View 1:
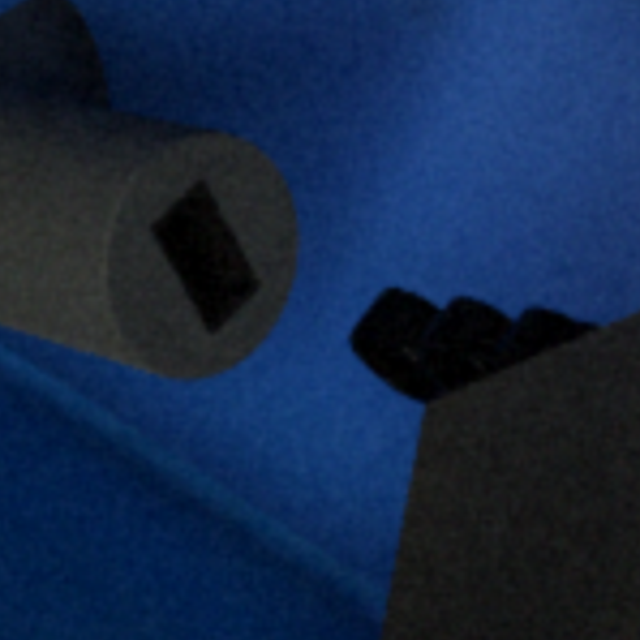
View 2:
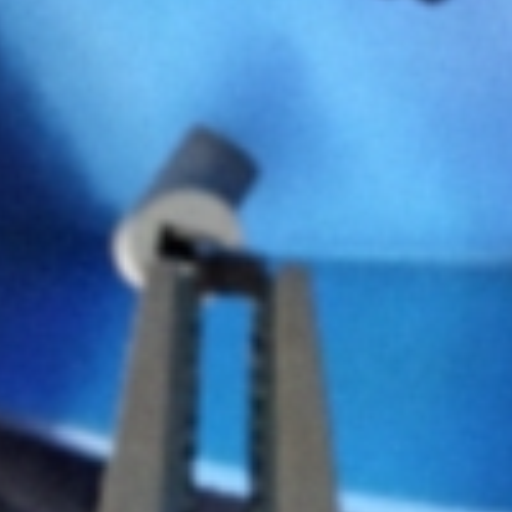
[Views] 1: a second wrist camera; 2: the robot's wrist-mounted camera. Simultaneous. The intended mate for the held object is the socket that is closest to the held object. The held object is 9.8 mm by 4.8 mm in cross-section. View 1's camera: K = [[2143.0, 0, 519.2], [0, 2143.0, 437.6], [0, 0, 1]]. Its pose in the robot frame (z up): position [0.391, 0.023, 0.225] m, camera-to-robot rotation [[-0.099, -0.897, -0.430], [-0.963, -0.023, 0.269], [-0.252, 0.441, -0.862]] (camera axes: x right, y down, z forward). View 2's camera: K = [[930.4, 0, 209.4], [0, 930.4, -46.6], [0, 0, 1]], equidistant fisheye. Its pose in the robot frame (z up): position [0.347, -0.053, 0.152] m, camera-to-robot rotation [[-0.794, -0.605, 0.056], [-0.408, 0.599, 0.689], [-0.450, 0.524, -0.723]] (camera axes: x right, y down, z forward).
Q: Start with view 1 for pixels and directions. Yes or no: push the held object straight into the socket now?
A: No. Swing the held object's rear end 3.7° down in the image and 9.3° farther from the camera, pivoting on its leading end. Roll it 8.7° clockwise, as seen from its rear end. Move the held object 3.2 mm up in the image and 3.0 mm closer to the camera. Then slide it straight in.

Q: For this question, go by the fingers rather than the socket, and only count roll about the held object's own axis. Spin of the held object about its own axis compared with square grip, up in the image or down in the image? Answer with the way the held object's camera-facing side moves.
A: up
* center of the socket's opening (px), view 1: [206, 257]
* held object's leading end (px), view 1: [377, 341]
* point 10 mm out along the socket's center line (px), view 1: [281, 277]
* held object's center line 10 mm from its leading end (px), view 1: [450, 353]
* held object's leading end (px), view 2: [227, 259]
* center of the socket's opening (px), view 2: [188, 247]
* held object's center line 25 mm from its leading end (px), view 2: [227, 263]
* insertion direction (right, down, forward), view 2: [-0.16, 0.30, 0.94]
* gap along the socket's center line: 20.2 mm
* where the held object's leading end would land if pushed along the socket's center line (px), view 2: [208, 256]
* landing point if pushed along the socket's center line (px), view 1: [222, 298]

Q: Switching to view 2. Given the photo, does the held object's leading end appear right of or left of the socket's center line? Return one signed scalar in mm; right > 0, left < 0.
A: 4.0
